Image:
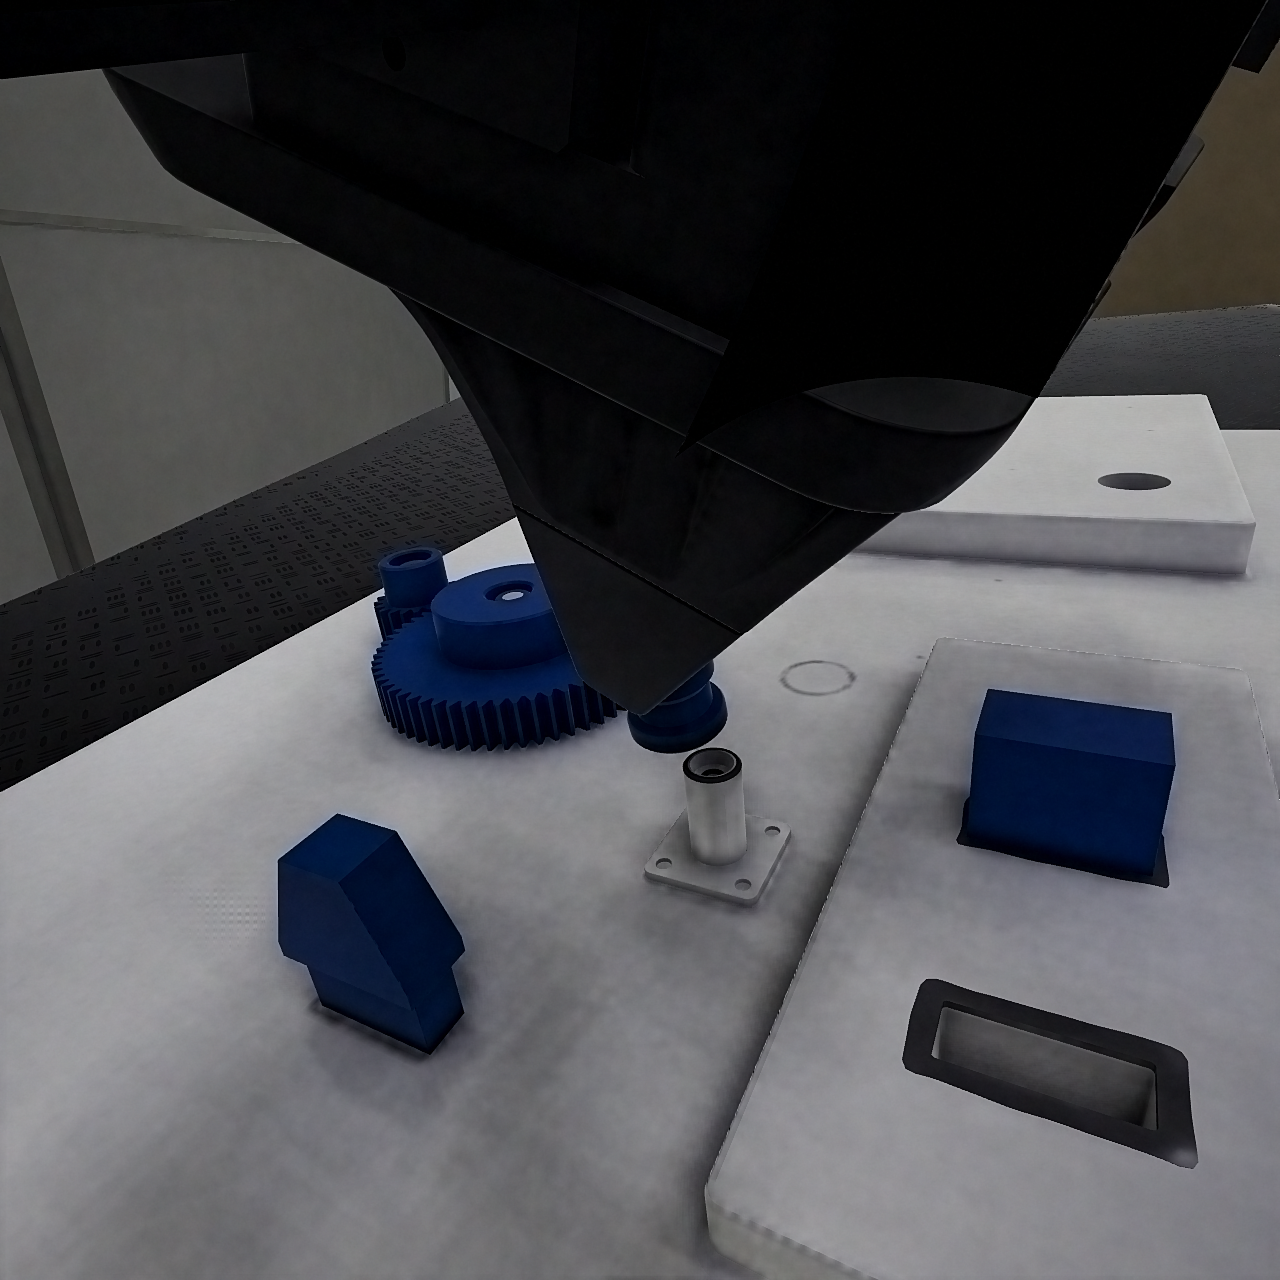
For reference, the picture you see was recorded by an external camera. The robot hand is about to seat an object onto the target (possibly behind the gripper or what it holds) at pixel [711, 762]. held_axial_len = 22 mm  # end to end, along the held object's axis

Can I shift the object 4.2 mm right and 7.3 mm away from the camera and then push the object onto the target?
No. That move goes the wrong way. Swing the object's top 6 degrees right and 7 degrees away from the camera, pivoting on its lower end. Shift the object 4.2 mm right and 7.3 mm towards the camera. Then push it straight on.
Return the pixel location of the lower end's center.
[679, 722]
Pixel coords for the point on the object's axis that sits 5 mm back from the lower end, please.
[672, 695]
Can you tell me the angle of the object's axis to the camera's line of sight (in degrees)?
52
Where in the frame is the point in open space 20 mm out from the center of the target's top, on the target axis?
[701, 635]
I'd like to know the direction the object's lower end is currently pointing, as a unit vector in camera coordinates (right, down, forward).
[0.21, 0.82, 0.53]
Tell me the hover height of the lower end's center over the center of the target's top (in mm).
2.7
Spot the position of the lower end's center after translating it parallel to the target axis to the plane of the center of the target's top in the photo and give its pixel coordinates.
[680, 737]
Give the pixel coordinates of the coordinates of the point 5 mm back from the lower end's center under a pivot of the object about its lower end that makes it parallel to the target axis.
[676, 693]
